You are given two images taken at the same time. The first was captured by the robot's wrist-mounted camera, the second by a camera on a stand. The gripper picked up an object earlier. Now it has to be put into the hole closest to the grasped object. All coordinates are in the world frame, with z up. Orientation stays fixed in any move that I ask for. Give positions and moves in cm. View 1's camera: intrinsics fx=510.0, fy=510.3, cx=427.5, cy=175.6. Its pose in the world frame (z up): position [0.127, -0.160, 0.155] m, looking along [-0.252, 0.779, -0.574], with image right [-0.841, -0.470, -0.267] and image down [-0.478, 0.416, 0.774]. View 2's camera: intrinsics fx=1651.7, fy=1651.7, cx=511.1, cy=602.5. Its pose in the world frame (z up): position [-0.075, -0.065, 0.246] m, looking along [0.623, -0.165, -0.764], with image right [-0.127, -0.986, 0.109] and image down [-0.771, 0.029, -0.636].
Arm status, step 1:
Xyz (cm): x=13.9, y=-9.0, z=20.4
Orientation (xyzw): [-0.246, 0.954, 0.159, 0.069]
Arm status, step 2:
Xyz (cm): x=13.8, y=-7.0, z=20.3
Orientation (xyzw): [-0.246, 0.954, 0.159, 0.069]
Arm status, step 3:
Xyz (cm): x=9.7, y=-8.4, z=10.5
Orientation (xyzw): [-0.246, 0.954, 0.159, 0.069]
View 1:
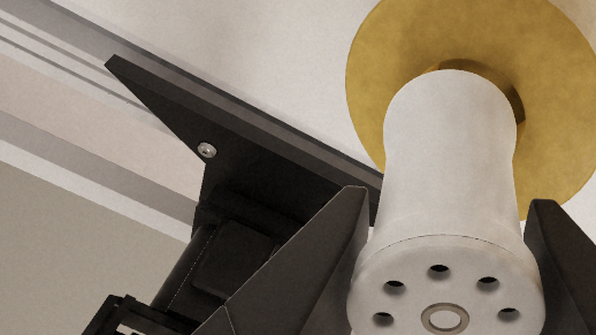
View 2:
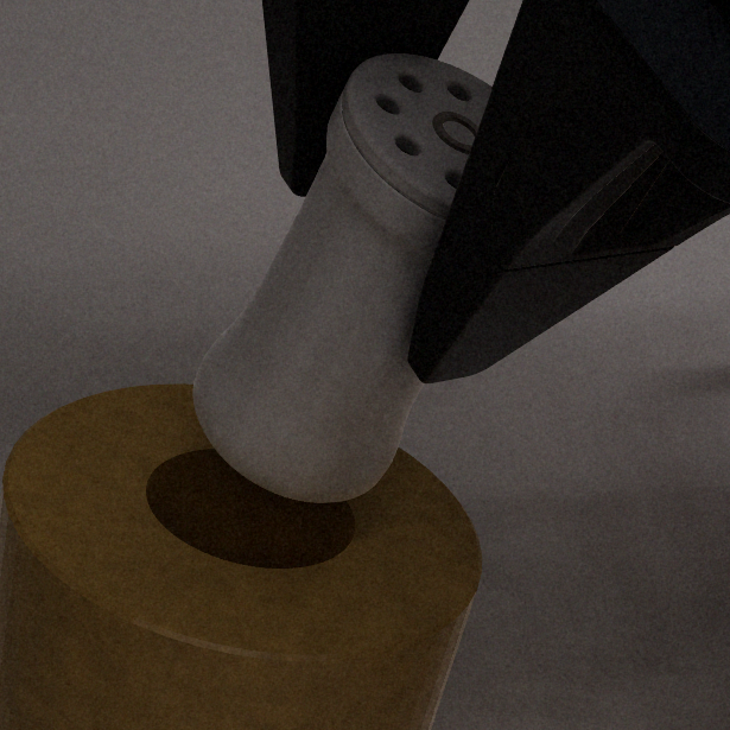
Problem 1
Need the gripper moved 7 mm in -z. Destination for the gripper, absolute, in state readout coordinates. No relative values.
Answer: x=9.7, y=-8.4, z=9.8

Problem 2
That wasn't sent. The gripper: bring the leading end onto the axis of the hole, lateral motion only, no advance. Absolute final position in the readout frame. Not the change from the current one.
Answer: x=9.5, y=-8.1, z=10.6

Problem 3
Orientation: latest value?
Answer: [-0.246, 0.954, 0.159, 0.069]
